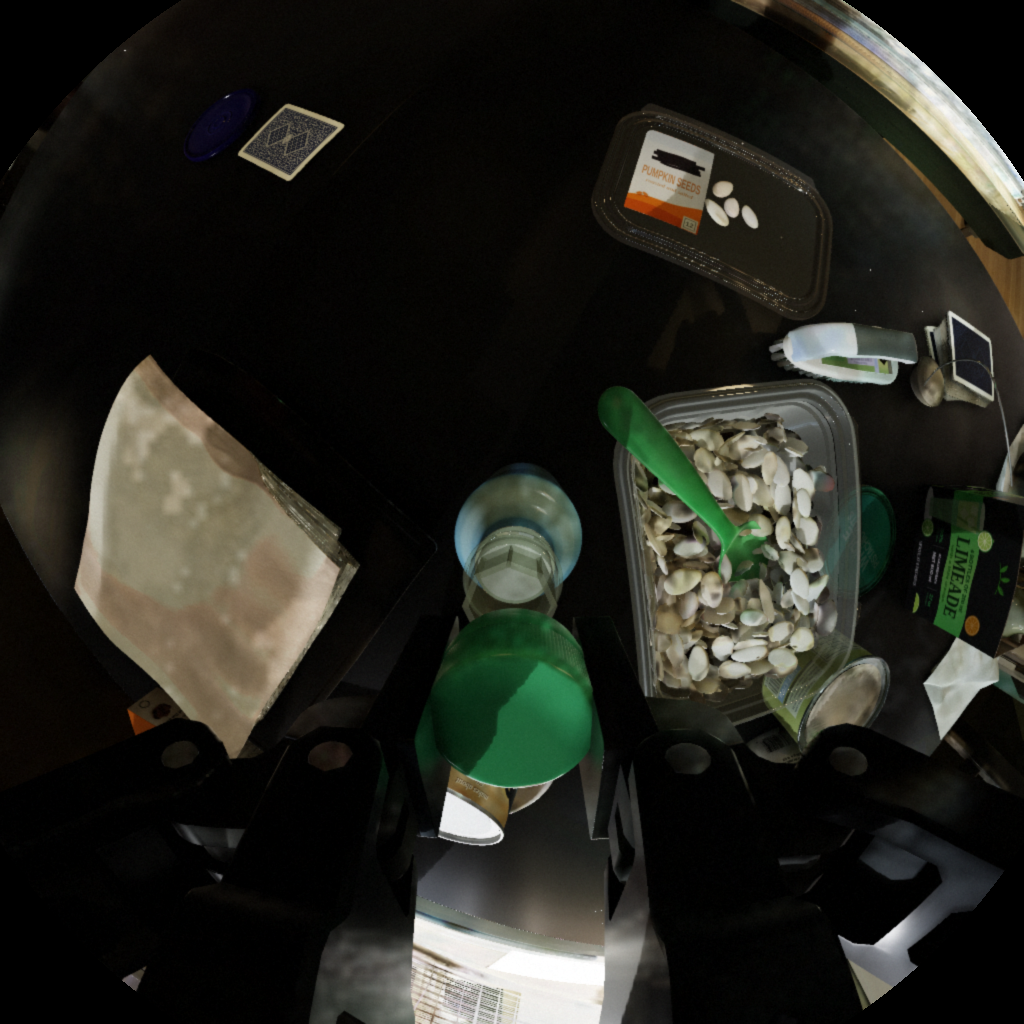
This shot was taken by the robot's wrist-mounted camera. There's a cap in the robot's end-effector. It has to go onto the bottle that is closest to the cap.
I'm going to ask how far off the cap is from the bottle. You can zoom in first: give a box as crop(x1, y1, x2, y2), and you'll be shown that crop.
crop(370, 520, 640, 790)
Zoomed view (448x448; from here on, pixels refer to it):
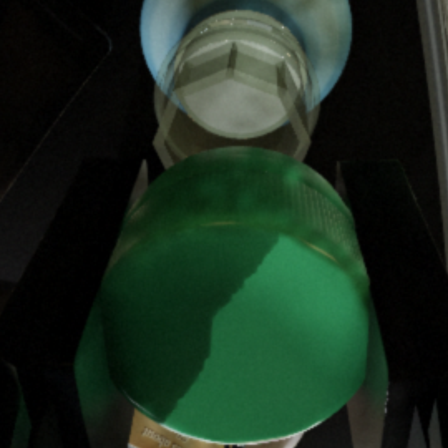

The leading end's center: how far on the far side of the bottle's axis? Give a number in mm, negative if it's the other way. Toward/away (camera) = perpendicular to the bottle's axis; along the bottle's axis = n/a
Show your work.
Leading end at [240, 253], bottle at [231, 143]
Gap along the axis ≈ 19.1 mm
Pushed straight on, it lands at [245, 180]
Its miss has a component of 34.7 px away from the camera
Scale that way ≈ 6.83 px/mm
Offset = 34.7 / 6.83 = 5.1 mm
Final answer: 5.1

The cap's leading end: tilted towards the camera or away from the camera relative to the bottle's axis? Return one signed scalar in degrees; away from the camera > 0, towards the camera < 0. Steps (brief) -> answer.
Leading end at [240, 253]
10 mm back along its center line: [238, 298]
If it were straight, that would be at [236, 305]
The difference has a component of 7.0 px towards the camera
At about 8.25 px/mm, that's 7.0 / 8.25 = 0.8 mm
Its tail end leans asin(0.8 / 10) = 5° that way, so its leading end points away from the camera
Final answer: 5

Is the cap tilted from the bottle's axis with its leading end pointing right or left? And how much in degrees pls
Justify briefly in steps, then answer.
Leading end at [240, 253]
10 mm back along its center line: [238, 298]
If it were straight, that would be at [236, 305]
The difference has a component of 0.5 px right
At about 10.45 px/mm, that's 0.5 / 10.45 = 0.0 mm
Its tail end leans asin(0.0 / 10) = 0° that way
Final answer: 0°
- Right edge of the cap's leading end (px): [354, 261]
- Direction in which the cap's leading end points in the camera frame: [0.03, -0.08, 1.00]
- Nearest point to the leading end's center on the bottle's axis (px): [222, 210]
